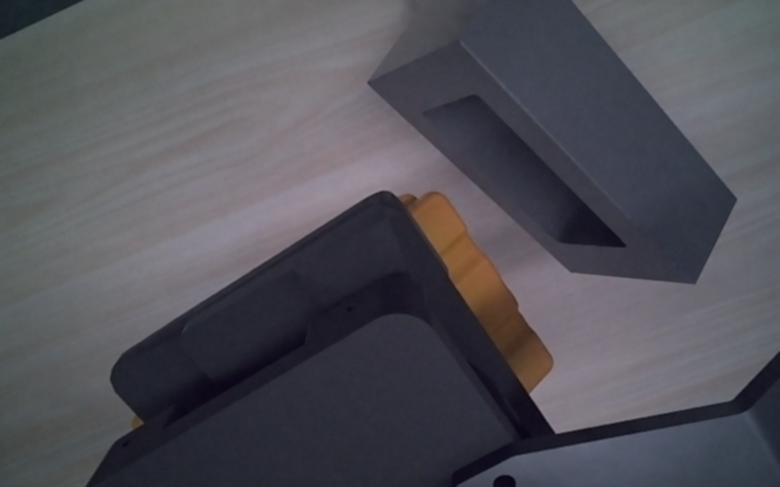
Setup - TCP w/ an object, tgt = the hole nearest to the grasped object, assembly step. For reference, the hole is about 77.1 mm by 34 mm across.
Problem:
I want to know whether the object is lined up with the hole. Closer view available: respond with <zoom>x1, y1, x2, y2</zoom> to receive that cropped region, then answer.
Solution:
<zoom>300, 0, 780, 480</zoom>
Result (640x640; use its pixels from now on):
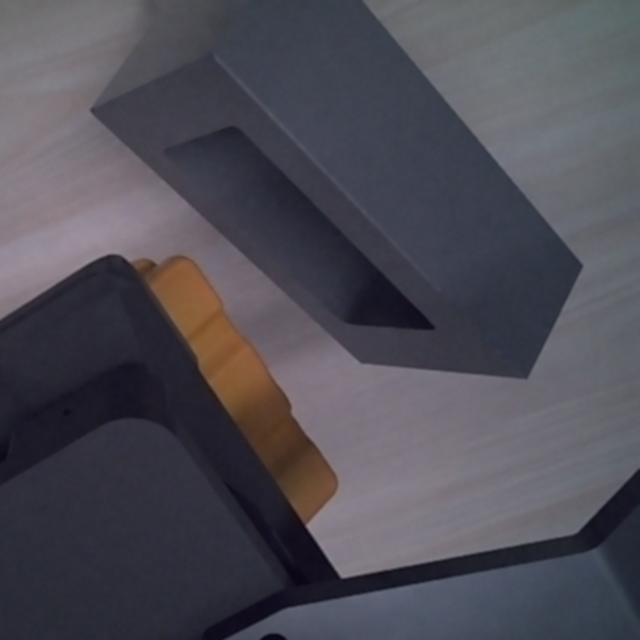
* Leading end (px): (241, 367)
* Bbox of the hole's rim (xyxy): [158, 124, 439, 330]
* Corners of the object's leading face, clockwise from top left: (138, 254), (193, 250), (346, 483), (279, 460)
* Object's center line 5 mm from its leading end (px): (227, 380)
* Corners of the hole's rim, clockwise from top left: (158, 149), (235, 124), (439, 330), (345, 326)
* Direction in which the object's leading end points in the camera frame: [0.73, -0.62, 0.29]
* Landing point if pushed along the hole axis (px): (312, 248)
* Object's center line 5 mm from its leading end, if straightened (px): (231, 384)
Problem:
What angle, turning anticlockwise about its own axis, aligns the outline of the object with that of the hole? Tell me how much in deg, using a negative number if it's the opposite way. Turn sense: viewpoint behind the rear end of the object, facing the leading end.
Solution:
-1
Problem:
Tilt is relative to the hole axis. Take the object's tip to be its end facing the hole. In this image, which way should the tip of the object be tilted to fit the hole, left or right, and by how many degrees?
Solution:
Left, 15 degrees
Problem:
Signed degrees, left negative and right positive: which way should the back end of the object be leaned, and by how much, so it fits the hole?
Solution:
+15°
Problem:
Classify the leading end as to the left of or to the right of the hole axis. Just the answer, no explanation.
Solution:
Right
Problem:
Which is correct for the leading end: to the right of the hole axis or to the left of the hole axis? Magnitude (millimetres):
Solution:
Right, 4 mm
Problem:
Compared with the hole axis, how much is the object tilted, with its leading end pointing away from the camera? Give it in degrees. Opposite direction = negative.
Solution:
5
